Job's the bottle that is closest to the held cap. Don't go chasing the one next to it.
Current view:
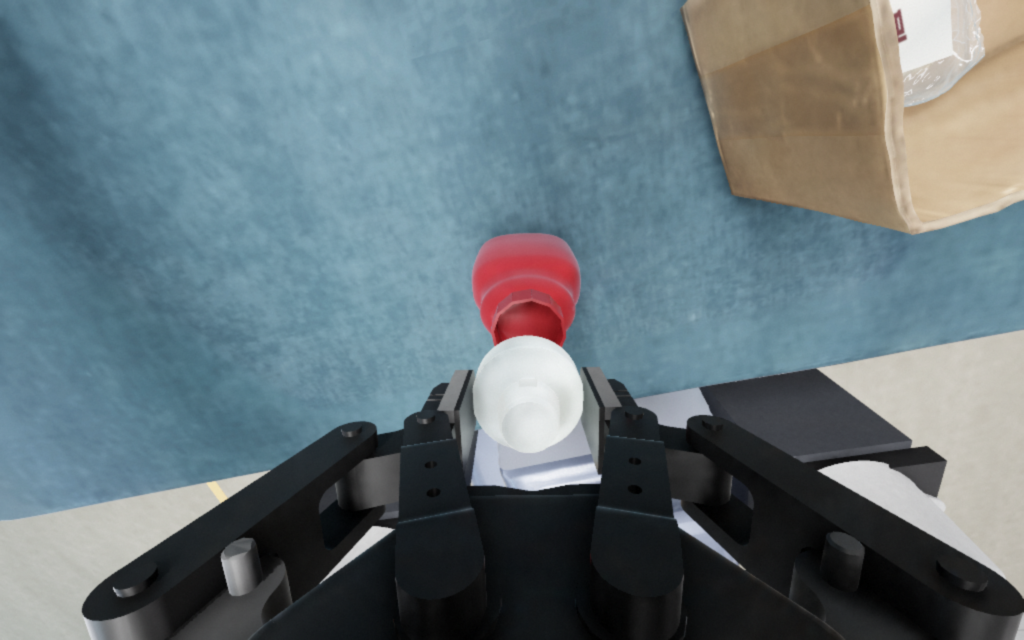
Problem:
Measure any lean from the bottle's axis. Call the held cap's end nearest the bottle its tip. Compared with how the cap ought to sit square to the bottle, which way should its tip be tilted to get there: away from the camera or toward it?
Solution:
Toward it
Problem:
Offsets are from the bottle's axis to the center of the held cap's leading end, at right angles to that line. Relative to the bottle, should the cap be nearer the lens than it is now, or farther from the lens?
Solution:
Nearer
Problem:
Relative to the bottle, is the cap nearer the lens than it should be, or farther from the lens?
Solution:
Farther
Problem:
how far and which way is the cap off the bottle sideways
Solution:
1.7 mm left
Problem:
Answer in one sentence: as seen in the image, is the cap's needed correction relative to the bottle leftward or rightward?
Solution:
Its needed correction is rightward.
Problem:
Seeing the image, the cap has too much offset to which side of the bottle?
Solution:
The left
